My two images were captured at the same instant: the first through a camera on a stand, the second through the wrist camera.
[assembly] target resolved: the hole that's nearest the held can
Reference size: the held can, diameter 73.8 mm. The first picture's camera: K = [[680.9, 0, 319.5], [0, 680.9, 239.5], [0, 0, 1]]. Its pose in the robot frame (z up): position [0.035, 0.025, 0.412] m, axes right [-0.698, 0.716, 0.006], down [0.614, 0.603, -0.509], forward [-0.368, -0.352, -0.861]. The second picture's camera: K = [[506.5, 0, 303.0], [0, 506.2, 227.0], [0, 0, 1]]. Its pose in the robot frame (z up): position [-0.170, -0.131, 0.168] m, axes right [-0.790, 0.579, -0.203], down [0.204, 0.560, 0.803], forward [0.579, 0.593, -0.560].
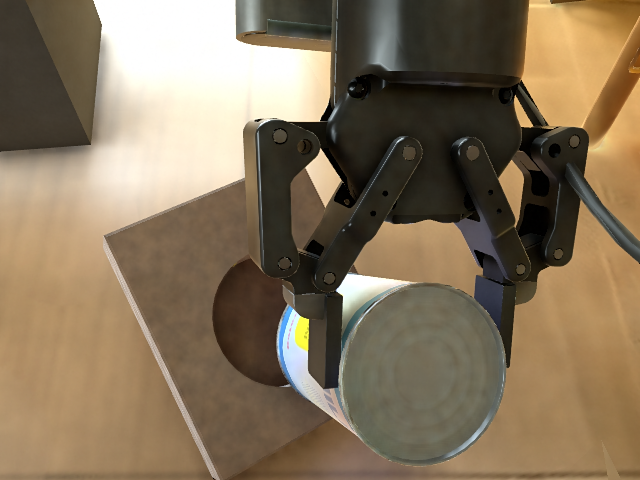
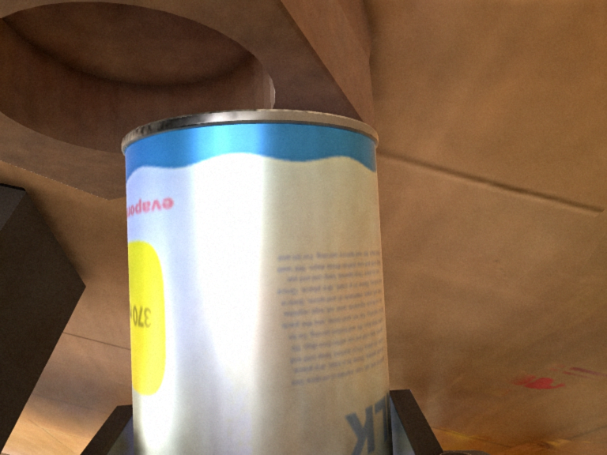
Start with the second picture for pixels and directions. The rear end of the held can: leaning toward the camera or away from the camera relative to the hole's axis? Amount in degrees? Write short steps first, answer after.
If it were straight, the held can would be seen about 65° from end-on
It's seen about 77° from end-on
Its rear end leans 77 - 65 = 12° away from the camera, so its leading end points toward the camera
Final answer: away, 12°

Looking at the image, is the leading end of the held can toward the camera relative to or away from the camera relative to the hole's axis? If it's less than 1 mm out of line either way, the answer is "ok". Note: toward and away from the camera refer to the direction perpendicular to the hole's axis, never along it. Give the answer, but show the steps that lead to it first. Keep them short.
The second picture: leading end at (252, 144), hole at (134, 99)
The first picture: leading end at (342, 340), hole at (282, 315)
Let g be the gap along the axis, d the offset away from the second picture's camera, and s the offset to the right in the second picture
s ≈ 32.9 mm
In the second picture it looks 9.5 mm out along the axis: 0.87 g + 0.48 d - 0.06 s = 9.5
In the first picture it looks 25.1 mm across the axis (down is positive): 0.86 d + 0.51 s = 25.1
Solving: g = 7.9 mm, d = 9.7 mm
Final answer: away

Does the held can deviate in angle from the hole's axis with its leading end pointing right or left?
left
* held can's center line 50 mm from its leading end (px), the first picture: (378, 354)
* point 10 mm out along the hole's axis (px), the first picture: (287, 313)
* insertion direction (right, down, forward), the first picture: [-0.30, 0.21, 0.93]
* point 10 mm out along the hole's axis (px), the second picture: (133, 132)
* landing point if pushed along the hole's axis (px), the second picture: (252, 120)
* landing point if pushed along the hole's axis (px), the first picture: (337, 341)
